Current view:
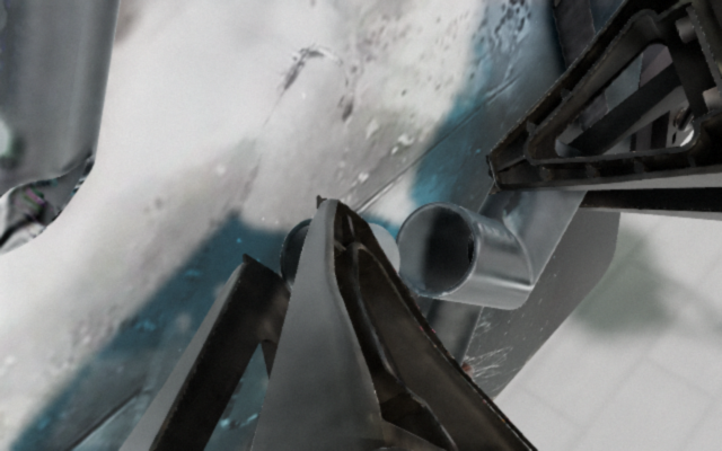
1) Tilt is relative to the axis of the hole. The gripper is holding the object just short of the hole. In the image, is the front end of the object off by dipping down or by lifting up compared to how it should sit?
up
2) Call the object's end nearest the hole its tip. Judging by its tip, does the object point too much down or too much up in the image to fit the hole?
up
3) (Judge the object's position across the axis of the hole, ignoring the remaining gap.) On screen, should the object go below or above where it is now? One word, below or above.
above
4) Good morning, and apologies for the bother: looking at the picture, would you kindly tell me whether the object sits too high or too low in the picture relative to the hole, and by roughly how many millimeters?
Too low, by 7.5 mm
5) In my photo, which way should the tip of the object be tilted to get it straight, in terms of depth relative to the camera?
Toward the camera
